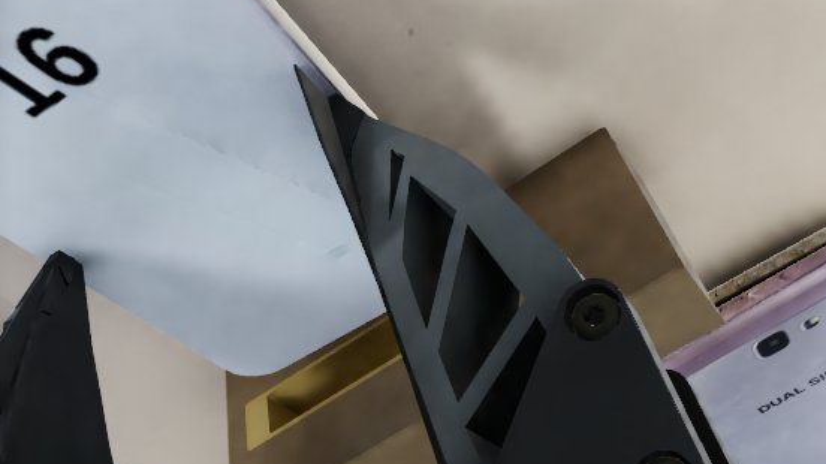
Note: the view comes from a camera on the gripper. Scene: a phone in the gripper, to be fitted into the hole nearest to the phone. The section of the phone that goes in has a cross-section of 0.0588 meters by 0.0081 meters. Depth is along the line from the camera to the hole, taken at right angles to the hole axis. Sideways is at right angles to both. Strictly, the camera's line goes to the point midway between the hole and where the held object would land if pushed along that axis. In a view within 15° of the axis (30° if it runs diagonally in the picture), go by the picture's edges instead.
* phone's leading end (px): (361, 309)
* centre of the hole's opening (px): (373, 349)
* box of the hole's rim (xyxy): [266, 261, 492, 434]
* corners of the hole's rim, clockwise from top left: (266, 395), (480, 261), (492, 297), (269, 434)
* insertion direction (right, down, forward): [0.52, 0.53, 0.67]
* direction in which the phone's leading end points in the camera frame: [0.44, 0.50, 0.75]
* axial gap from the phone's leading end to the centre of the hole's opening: 14.0 mm
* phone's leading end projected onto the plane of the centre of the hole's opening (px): (399, 339)
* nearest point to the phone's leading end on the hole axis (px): (335, 320)
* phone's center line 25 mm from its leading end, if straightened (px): (283, 248)

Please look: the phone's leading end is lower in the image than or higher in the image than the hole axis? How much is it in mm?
5.2 mm higher

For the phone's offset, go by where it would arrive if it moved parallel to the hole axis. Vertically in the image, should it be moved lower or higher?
Lower

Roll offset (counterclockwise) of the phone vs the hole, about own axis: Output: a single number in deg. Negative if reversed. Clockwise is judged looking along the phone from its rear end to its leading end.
-1

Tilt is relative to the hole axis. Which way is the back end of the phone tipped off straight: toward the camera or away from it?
The back end is tipped toward the camera.

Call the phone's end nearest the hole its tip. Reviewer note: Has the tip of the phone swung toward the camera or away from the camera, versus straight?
The tip has swung 7° away from the camera.

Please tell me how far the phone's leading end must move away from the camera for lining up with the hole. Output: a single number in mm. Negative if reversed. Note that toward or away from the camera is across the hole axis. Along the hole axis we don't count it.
+5.0
